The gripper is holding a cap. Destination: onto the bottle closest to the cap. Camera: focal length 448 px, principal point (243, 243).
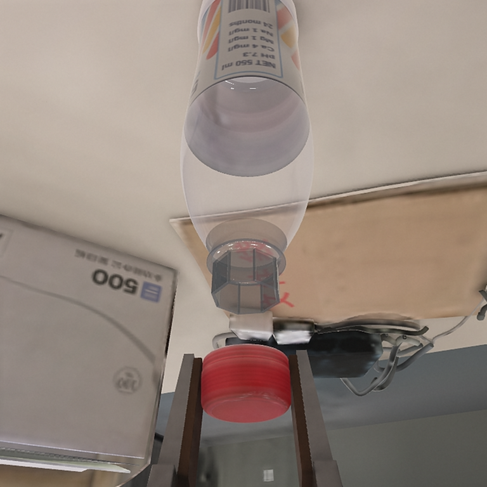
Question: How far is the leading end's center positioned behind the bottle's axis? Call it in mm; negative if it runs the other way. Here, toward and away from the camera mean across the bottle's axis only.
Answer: 10.5
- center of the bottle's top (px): (246, 298)
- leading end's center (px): (245, 361)
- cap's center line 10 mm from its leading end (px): (246, 388)
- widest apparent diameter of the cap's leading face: 86 px
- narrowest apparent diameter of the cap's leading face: 34 px
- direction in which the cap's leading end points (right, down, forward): [-0.01, -0.79, 0.61]
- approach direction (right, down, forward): [0.01, -0.79, 0.61]
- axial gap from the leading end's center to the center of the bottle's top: 21.2 mm
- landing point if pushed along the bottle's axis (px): (245, 311)
